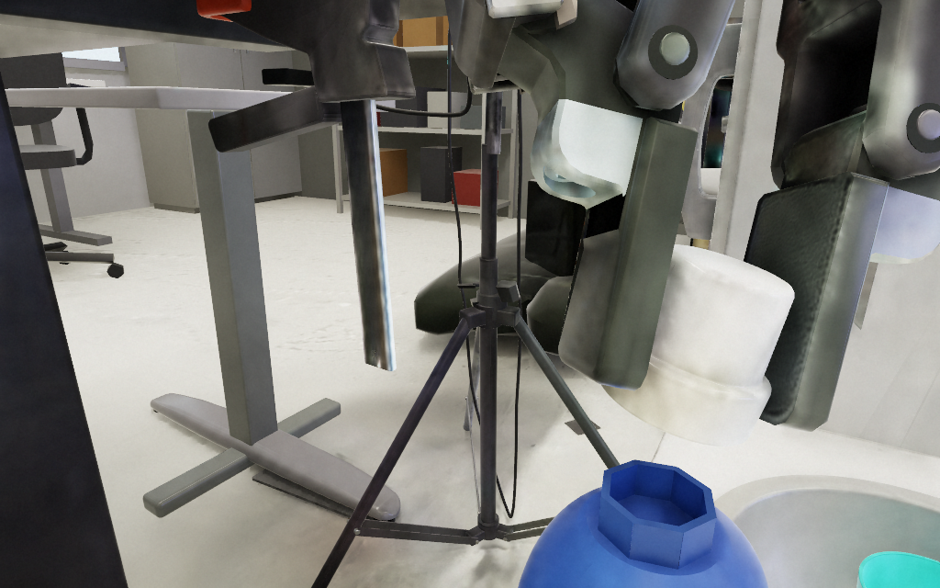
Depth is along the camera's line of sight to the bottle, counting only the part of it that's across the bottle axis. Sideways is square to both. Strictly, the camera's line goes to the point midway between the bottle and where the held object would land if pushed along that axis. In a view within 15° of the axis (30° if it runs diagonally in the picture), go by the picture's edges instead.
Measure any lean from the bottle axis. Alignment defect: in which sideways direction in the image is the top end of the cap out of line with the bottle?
Right
